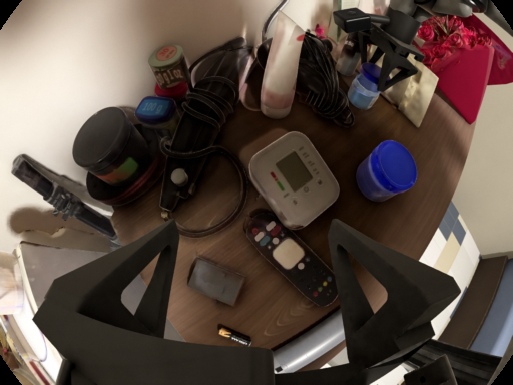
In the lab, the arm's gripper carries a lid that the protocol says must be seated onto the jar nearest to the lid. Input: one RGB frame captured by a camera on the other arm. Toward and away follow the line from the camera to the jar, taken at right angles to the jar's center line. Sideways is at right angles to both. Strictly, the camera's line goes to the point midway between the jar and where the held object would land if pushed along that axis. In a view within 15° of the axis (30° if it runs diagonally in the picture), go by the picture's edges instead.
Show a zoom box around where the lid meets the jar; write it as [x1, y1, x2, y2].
[330, 40, 430, 140]
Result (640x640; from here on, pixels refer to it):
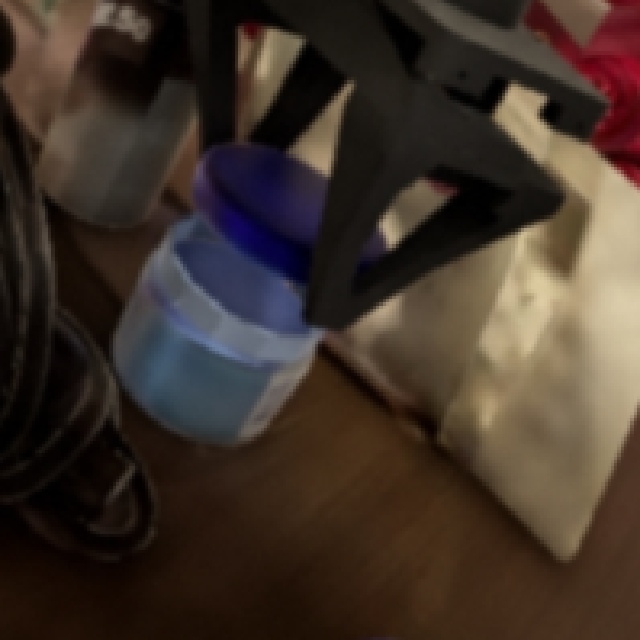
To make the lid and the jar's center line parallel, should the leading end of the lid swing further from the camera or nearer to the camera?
further
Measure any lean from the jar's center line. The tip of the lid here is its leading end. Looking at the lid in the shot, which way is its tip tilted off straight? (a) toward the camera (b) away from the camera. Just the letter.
a
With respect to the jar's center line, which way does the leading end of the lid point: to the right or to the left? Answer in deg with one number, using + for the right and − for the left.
4
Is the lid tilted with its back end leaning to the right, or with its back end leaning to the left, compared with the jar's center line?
left
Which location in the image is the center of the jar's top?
(251, 272)
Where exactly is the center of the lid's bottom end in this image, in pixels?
(283, 235)
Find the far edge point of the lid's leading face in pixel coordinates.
(302, 202)
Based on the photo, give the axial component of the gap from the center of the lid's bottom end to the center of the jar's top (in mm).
16 mm
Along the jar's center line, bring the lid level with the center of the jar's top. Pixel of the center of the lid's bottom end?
(261, 274)
